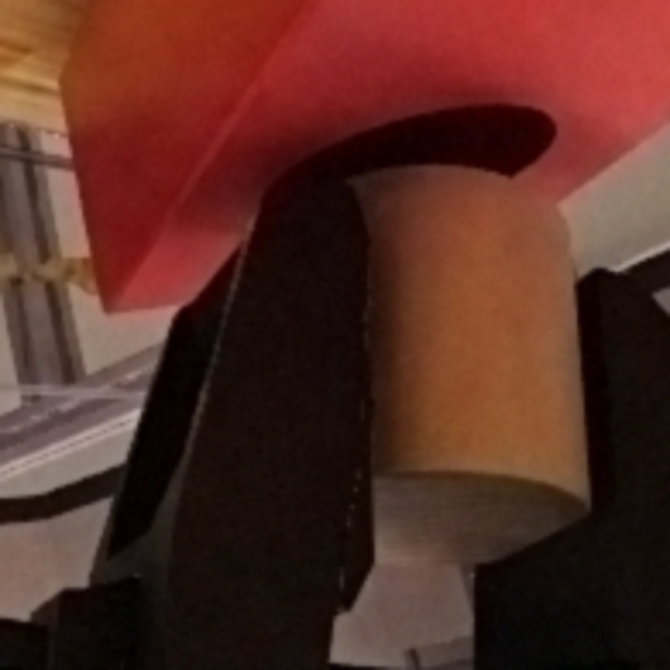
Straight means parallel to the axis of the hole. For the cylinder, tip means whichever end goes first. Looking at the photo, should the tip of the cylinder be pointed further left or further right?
It should be pointed further left.

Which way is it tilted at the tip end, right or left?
right

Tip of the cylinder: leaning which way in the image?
Right

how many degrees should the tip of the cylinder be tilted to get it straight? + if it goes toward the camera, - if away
+17°

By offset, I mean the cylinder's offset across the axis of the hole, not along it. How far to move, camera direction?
2.2 mm toward the camera.

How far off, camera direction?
2.2 mm too far from the camera.

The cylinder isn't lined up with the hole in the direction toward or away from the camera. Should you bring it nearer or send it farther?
Nearer
